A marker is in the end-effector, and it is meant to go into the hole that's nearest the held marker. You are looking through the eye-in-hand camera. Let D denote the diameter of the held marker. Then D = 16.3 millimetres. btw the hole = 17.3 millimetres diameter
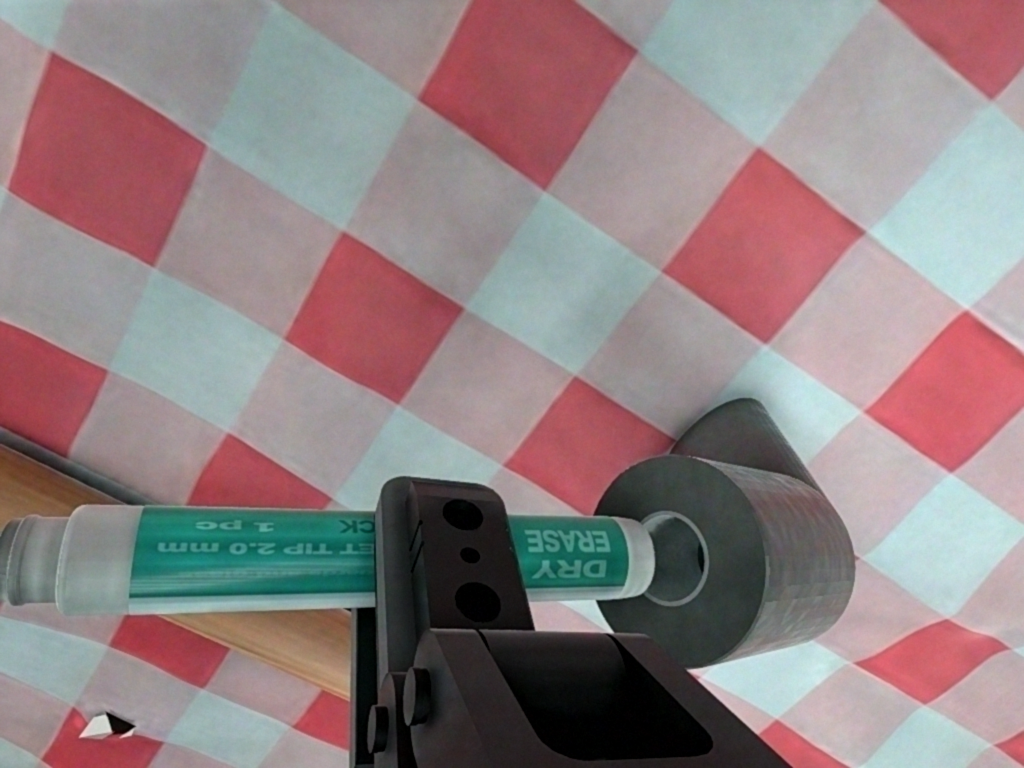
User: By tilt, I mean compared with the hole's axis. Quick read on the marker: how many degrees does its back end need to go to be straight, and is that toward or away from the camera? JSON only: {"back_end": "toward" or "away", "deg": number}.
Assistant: {"back_end": "toward", "deg": 21.7}

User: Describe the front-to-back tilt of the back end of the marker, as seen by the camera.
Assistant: Leaning away from the camera

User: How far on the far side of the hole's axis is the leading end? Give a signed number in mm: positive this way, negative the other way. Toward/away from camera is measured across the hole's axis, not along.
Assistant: +4.6

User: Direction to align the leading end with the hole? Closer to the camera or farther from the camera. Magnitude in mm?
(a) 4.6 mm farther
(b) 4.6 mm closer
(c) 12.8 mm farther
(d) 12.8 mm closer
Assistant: b

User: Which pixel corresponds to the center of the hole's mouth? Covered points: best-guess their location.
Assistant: (666, 557)

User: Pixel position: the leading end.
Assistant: (635, 557)

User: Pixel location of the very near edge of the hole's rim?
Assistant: (704, 557)

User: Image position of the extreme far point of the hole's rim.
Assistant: (631, 558)

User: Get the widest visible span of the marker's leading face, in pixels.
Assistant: 77

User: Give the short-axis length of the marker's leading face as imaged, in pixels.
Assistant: 42

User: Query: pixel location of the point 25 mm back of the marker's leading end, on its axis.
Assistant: (526, 557)

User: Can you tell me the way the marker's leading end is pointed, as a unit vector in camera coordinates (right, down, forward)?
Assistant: [0.92, 0.10, 0.39]

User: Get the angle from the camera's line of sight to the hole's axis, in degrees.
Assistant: 32.0

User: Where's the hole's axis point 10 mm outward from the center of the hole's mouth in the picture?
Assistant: (638, 558)

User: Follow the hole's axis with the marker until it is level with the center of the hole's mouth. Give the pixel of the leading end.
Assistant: (647, 557)
